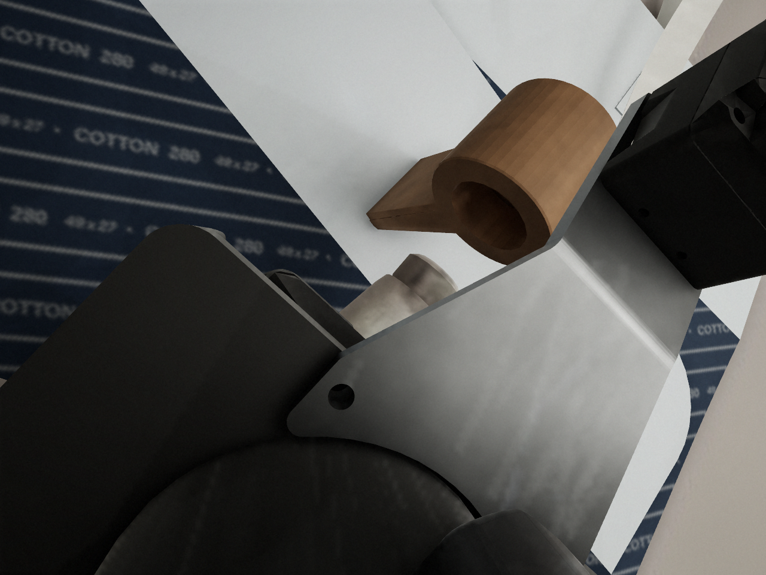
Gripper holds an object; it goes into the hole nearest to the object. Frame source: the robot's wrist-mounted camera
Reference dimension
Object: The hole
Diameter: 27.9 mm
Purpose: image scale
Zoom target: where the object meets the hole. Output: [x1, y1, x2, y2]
[410, 160, 620, 370]
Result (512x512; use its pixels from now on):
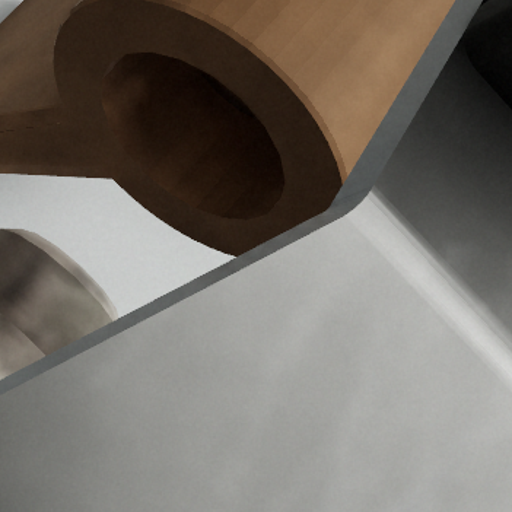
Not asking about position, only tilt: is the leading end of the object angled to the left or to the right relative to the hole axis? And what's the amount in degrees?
1° right
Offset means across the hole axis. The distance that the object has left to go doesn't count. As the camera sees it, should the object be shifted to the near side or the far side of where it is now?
the near side
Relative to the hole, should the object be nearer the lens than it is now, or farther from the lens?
Nearer
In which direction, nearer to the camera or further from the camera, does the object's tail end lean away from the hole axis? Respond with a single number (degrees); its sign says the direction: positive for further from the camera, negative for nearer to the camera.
+10
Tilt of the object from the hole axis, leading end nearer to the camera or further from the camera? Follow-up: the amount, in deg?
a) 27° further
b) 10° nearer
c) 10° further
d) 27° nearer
b
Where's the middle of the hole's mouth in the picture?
[188, 139]
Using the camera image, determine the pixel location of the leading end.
[67, 276]
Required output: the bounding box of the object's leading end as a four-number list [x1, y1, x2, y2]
[9, 220, 127, 331]
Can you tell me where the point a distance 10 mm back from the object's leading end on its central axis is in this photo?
[18, 329]
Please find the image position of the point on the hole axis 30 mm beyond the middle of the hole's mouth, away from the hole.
[44, 302]
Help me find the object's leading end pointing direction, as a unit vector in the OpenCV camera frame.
[0.68, -0.72, 0.14]
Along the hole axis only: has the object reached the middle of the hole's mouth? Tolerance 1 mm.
No
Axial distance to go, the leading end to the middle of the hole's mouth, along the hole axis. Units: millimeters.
18.9 mm
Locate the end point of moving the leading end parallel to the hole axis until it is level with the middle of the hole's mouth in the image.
[149, 183]
